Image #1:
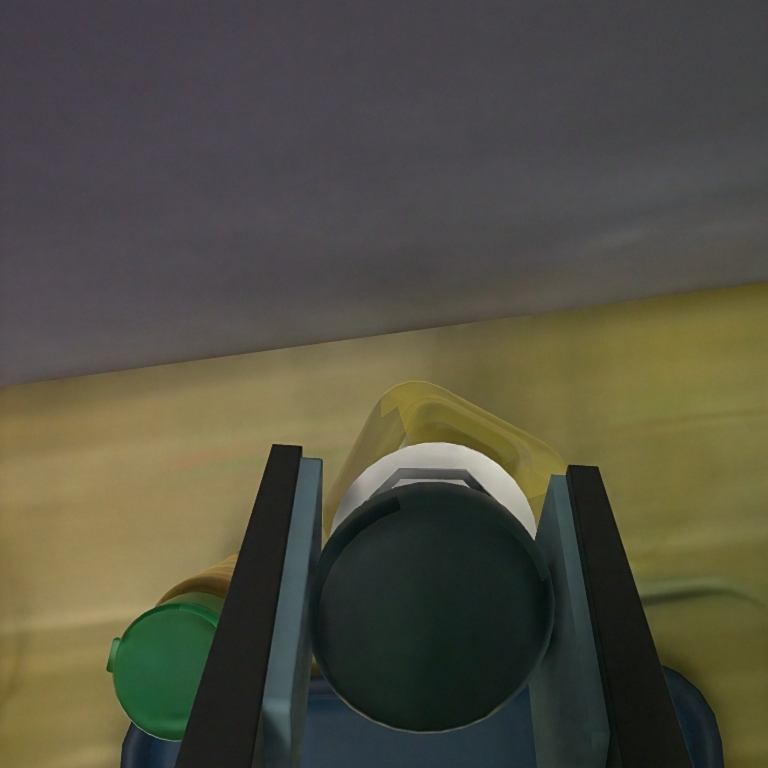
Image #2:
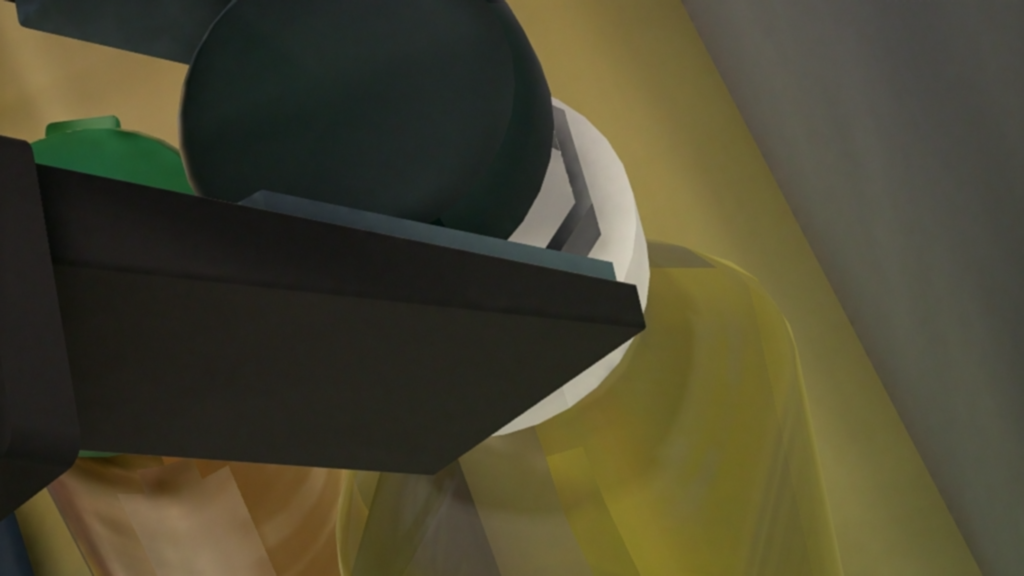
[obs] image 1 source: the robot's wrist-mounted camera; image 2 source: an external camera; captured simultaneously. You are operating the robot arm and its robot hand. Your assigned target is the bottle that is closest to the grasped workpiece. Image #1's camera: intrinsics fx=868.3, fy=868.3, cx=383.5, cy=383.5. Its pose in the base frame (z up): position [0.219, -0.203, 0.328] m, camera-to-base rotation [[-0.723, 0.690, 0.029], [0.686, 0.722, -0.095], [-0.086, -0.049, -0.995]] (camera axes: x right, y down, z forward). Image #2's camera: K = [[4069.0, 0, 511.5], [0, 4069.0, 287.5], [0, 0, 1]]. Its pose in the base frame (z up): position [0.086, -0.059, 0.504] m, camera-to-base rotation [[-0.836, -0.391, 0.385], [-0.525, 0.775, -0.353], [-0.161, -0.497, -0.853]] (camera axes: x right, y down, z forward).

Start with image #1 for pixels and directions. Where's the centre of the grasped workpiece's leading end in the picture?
[427, 597]

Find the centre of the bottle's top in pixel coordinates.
[431, 554]

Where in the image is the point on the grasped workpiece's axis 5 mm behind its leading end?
[430, 607]

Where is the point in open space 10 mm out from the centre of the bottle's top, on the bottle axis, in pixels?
[429, 564]

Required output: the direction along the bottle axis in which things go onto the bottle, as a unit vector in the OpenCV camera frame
[0.09, 0.05, 1.00]

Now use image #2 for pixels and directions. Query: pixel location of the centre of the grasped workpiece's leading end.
[375, 140]

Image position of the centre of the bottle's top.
[444, 196]

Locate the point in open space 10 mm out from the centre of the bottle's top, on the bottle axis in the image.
[424, 137]

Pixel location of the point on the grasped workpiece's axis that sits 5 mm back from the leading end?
[361, 115]

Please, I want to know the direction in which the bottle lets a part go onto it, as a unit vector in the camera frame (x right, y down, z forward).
[0.16, 0.50, 0.85]

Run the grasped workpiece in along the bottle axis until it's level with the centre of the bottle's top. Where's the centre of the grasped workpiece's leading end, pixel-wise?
[399, 208]

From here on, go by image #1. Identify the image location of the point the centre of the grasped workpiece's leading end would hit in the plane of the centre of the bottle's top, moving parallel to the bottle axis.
[430, 582]

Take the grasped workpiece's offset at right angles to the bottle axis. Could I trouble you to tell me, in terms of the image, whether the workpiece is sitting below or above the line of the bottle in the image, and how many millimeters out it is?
Below, 4.2 mm

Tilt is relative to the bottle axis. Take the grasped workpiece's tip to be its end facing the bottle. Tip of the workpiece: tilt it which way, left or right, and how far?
5° to the right

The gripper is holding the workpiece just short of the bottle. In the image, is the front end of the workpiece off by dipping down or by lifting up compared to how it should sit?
up

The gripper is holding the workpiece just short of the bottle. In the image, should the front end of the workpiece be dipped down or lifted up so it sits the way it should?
down
